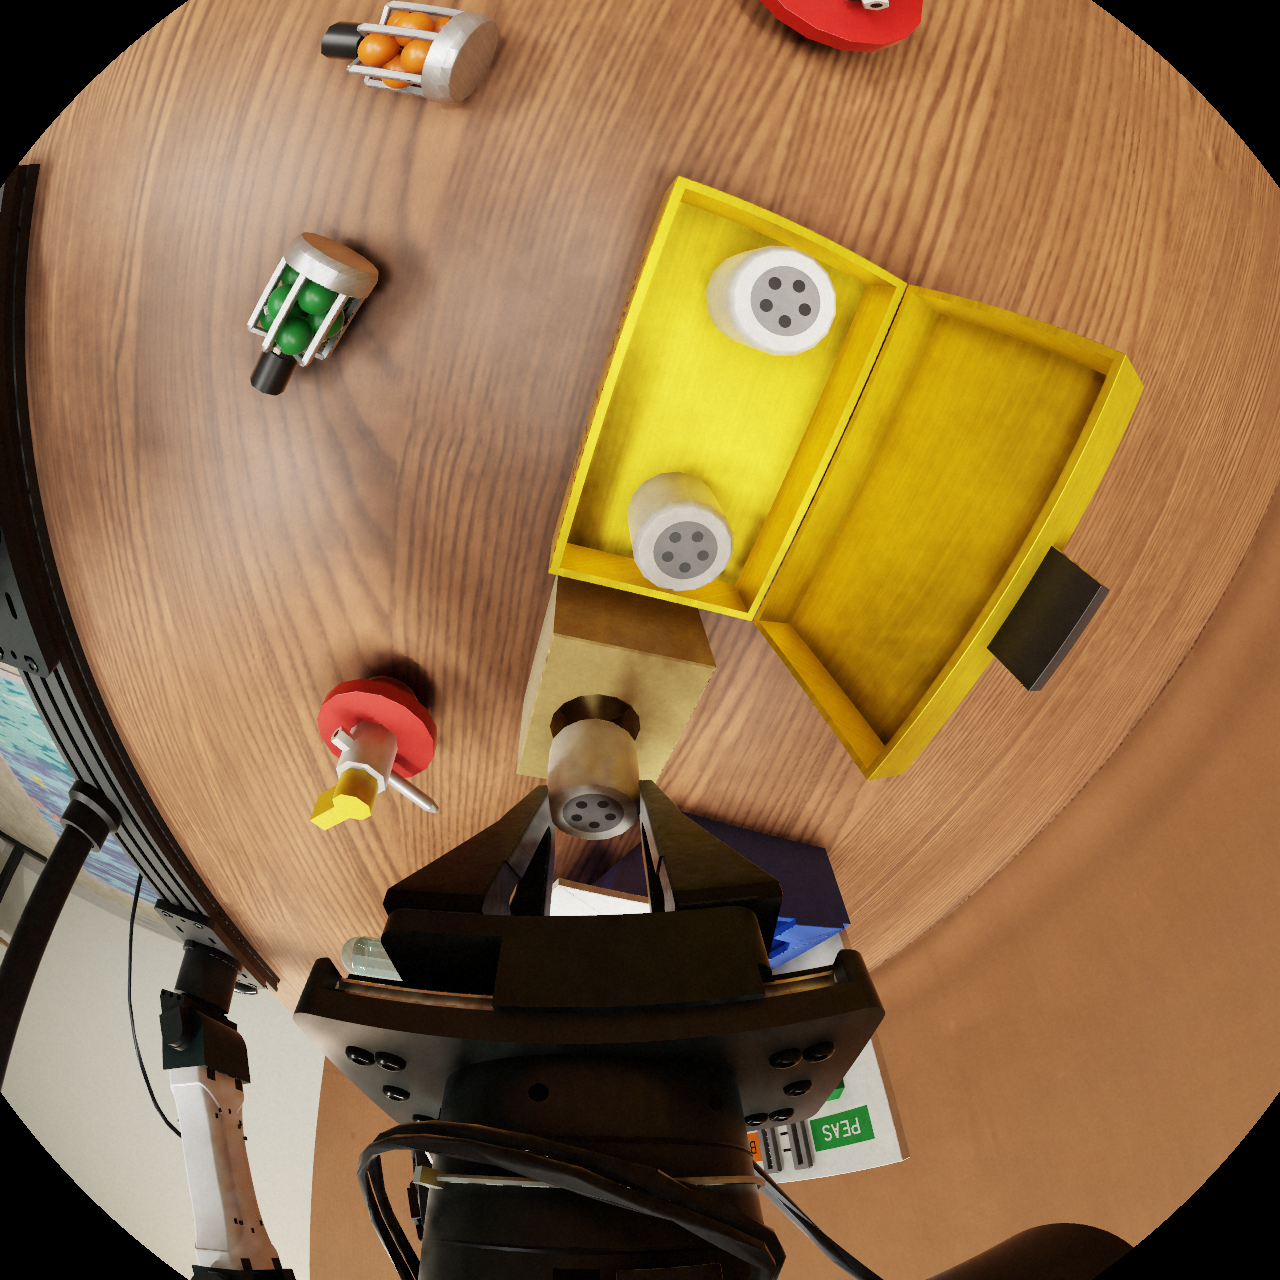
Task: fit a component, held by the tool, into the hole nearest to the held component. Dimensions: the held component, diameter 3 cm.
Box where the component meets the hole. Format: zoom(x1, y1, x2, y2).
zoom(510, 640, 710, 840)
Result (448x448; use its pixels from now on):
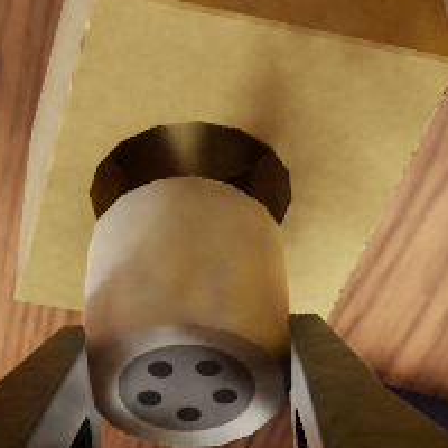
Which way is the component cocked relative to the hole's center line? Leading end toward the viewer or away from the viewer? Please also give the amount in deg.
away, 4 degrees
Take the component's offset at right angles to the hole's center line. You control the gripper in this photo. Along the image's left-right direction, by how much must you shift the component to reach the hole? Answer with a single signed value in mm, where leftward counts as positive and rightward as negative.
-0.8 mm
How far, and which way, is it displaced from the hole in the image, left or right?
0.8 mm left
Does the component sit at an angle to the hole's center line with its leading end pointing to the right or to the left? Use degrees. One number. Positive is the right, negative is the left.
2
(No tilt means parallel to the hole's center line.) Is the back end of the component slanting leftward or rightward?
It slants leftward.
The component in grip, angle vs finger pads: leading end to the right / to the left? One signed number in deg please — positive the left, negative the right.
0
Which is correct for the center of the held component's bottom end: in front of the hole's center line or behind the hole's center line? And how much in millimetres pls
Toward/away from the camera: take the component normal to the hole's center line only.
behind, 7.2 mm
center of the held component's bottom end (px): (187, 243)
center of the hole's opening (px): (191, 196)
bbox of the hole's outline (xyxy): [89, 121, 292, 264]
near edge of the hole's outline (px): (188, 121)
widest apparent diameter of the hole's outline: 203 px
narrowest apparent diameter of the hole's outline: 141 px
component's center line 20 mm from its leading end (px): (186, 337)
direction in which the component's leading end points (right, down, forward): [-0.06, -0.52, 0.85]
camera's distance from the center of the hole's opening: 18.7 cm
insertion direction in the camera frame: [-0.09, -0.59, 0.80]
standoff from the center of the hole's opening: 3.1 mm
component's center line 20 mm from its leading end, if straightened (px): (191, 343)
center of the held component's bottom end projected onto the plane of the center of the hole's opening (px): (187, 228)
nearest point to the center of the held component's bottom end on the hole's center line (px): (191, 211)
